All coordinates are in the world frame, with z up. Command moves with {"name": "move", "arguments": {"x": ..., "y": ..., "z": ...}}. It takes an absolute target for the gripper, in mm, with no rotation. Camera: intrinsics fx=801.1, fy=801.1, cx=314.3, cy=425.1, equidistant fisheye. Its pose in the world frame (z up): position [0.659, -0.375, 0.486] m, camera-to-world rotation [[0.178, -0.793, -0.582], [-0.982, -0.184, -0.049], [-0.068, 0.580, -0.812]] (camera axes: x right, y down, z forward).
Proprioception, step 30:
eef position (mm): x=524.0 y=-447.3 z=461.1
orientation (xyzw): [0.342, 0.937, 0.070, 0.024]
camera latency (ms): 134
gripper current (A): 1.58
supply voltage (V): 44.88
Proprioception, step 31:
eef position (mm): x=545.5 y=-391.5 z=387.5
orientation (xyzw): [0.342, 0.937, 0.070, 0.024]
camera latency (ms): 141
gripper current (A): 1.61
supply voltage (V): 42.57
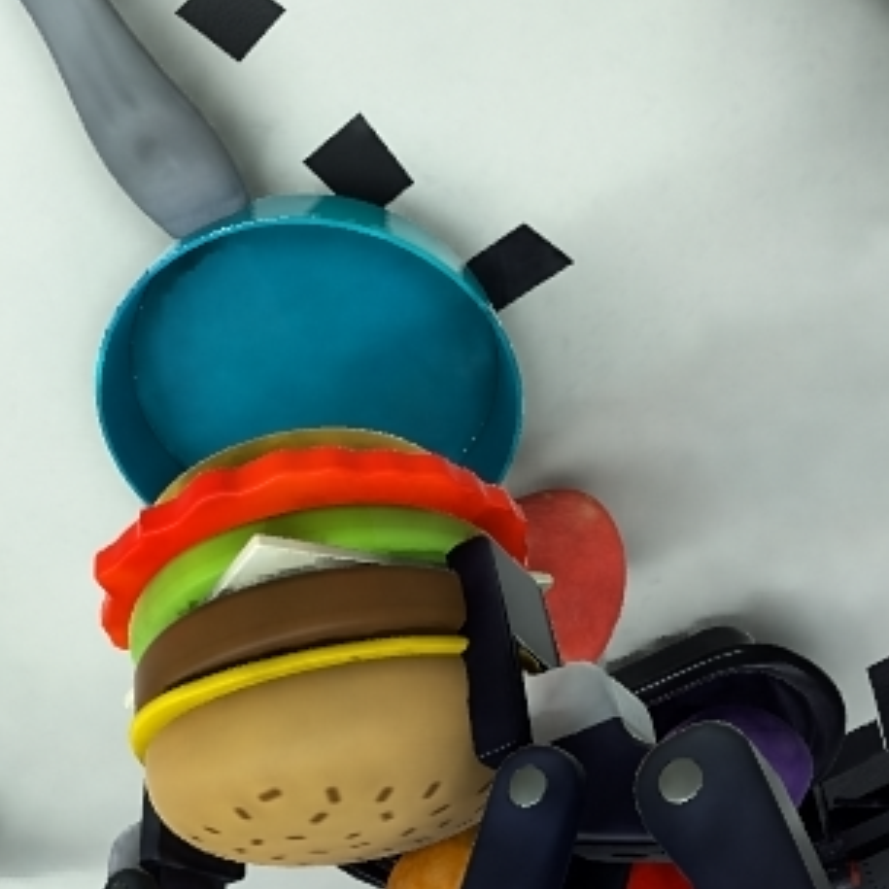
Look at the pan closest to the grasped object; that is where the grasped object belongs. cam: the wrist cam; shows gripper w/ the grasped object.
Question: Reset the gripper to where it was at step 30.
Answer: {"name": "move", "arguments": {"x": 524.0, "y": -447.3, "z": 461.1}}
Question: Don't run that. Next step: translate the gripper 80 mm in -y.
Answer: {"name": "move", "arguments": {"x": 545.5, "y": -471.5, "z": 387.5}}
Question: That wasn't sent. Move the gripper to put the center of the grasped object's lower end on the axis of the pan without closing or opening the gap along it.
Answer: {"name": "move", "arguments": {"x": 529.0, "y": -390.1, "z": 387.5}}
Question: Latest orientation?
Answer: [0.342, 0.937, 0.070, 0.024]
